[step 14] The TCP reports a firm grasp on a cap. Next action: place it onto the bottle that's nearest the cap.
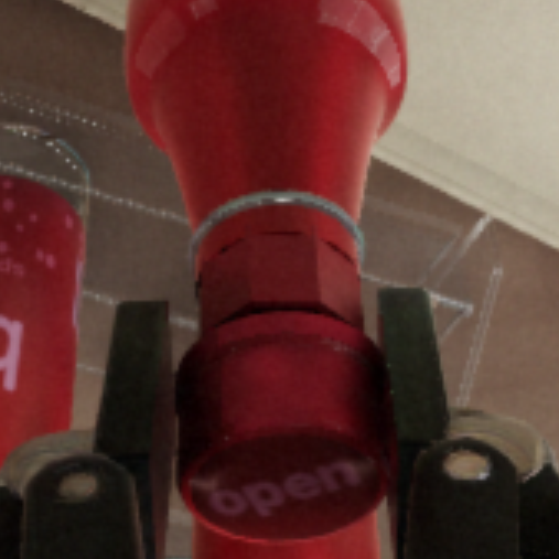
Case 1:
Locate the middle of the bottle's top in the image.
(281, 355)
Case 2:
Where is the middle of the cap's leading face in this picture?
(282, 380)
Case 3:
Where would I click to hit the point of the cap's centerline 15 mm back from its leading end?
(285, 474)
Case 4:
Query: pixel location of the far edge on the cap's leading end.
(285, 443)
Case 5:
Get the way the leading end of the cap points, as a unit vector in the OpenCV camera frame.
[-0.06, -0.67, 0.74]
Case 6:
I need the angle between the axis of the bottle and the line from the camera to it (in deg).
50.6°
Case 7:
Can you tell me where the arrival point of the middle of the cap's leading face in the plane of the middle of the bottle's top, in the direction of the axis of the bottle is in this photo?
(281, 363)
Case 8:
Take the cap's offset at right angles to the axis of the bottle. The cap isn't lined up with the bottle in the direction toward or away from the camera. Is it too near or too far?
Too far
